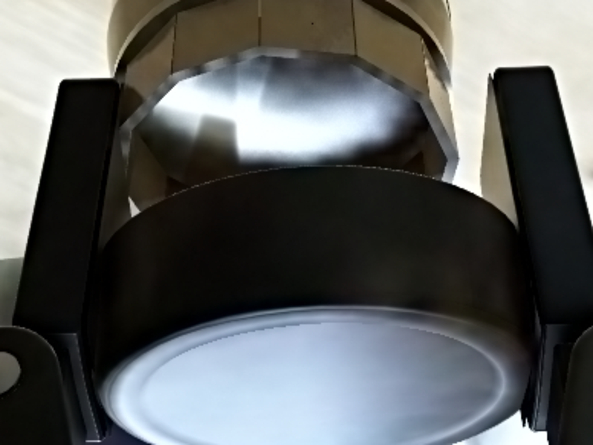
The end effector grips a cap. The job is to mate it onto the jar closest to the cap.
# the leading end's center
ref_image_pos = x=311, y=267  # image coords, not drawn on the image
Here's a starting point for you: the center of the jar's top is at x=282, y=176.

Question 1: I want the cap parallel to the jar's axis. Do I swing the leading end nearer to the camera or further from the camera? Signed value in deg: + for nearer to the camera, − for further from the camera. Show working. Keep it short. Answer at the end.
If it were straight, the cap would be seen about 51° from end-on
It's seen about 63° from end-on
Its tail end leans 63 - 51 = 12° further from the camera, so its leading end points nearer to the camera
Answer: -12
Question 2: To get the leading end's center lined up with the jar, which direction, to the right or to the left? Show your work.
Leading end at x=311, y=267, jar at x=282, y=176
Gap along the axis ≈ 13.6 mm
Pushed straight on, it lands at x=307, y=176
Its miss has a component of 25.0 px to the right
Scale that way ≈ 8.18 px/mm
Offset = 25.0 / 8.18 = 3.1 mm
Answer: Left
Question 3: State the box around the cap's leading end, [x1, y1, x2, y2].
[99, 154, 522, 355]
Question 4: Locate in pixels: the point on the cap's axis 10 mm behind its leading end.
x=316, y=352
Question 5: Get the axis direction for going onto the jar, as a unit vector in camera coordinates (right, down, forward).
[0.00, -0.58, 0.81]
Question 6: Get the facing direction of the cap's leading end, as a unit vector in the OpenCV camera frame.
[-0.03, -0.73, 0.68]
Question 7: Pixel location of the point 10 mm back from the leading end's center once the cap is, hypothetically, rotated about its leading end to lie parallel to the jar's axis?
x=313, y=343
